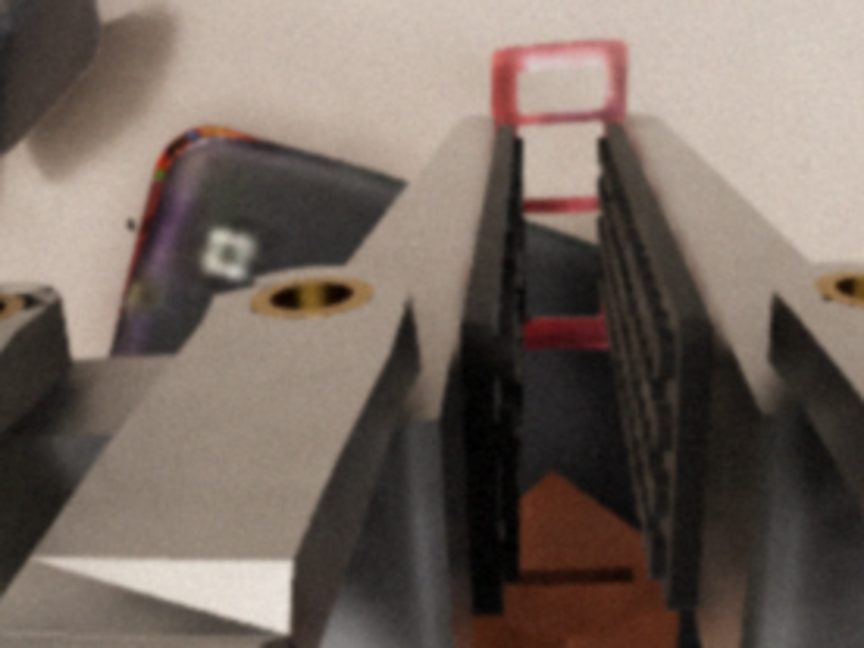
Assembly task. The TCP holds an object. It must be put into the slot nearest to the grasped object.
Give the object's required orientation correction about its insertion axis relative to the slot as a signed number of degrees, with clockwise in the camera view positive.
-5°
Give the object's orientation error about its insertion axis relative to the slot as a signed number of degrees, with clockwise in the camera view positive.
5°
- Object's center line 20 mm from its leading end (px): [554, 198]
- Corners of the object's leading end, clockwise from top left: [496, 348], [621, 347], [621, 350], [495, 351]
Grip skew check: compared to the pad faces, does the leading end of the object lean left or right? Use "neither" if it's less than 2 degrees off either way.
neither
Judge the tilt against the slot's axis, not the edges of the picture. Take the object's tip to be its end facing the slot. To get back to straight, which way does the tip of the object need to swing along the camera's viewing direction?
Toward the camera
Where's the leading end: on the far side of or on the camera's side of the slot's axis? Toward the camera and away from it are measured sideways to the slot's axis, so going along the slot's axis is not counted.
Camera's side
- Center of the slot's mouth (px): [560, 577]
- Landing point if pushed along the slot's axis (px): [562, 587]
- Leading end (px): [558, 349]
